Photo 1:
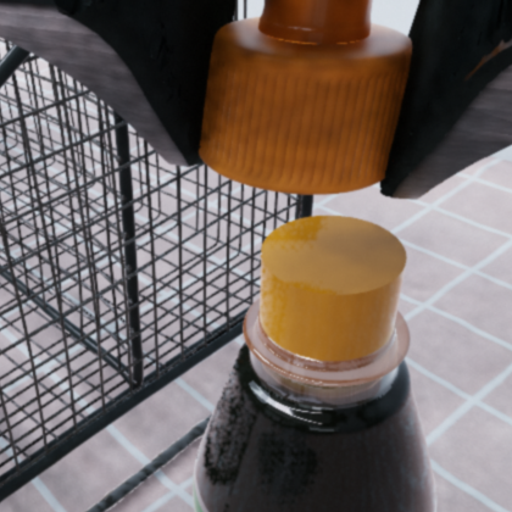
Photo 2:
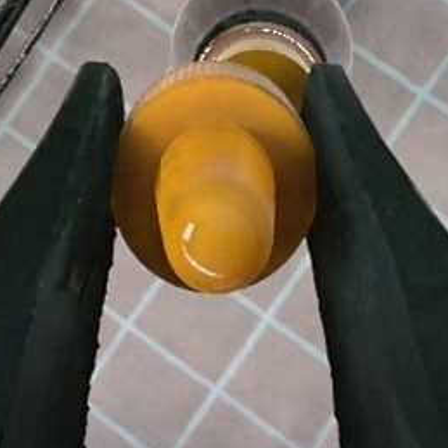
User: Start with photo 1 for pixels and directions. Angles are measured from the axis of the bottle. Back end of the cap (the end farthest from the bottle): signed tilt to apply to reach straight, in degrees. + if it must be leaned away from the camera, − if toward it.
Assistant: -7°

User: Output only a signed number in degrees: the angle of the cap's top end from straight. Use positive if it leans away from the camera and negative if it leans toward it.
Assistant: 7

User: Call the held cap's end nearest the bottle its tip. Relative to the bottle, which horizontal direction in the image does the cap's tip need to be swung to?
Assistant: Right

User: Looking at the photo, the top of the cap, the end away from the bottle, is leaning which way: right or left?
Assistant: right

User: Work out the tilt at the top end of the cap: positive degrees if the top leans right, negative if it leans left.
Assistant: +6°

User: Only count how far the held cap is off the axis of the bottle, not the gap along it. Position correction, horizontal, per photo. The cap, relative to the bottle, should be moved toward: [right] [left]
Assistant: Right

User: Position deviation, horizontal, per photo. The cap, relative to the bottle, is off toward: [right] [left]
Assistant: Left
